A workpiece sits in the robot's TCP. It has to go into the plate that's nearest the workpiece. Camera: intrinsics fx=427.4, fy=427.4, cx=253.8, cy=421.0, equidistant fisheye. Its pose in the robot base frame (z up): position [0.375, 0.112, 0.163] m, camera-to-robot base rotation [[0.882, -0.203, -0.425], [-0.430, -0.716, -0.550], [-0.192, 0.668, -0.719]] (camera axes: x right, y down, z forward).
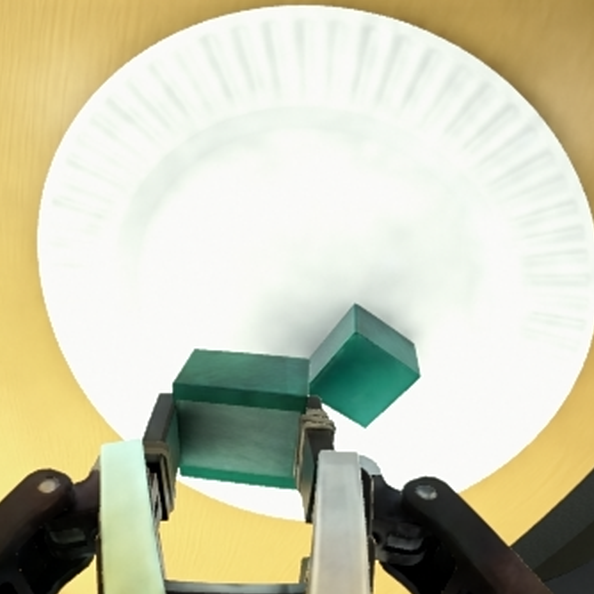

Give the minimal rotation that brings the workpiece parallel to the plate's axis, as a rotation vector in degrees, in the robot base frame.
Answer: [7, -7, 0]
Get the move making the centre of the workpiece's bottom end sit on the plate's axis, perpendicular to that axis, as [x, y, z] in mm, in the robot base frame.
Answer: [19.9, 10.7, 0.0]
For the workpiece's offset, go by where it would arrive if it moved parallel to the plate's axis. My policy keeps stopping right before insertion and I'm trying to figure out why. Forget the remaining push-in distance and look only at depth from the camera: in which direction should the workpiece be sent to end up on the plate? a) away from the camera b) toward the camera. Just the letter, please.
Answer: b
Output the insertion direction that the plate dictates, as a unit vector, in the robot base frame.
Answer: [0.00, 0.00, -1.00]
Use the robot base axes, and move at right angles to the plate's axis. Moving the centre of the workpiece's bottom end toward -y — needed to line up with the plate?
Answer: No
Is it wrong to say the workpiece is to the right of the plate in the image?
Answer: Yes
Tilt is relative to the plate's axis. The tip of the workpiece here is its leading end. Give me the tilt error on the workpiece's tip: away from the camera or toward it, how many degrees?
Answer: Away from the camera, 9°
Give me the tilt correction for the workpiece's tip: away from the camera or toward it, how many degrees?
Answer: Toward the camera, 9°
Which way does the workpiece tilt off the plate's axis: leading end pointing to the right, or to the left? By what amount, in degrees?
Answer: 1° left
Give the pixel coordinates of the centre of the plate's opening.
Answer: (297, 324)
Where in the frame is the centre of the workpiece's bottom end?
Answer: (250, 397)
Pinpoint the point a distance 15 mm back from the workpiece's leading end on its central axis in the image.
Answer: (243, 420)
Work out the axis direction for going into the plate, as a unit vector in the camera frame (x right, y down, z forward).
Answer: [0.19, -0.67, 0.72]
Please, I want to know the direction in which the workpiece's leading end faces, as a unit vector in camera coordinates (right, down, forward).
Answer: [0.14, -0.55, 0.82]
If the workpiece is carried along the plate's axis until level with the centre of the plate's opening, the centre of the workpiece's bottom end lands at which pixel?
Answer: (262, 360)
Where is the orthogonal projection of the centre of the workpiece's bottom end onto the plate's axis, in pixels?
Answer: (288, 360)
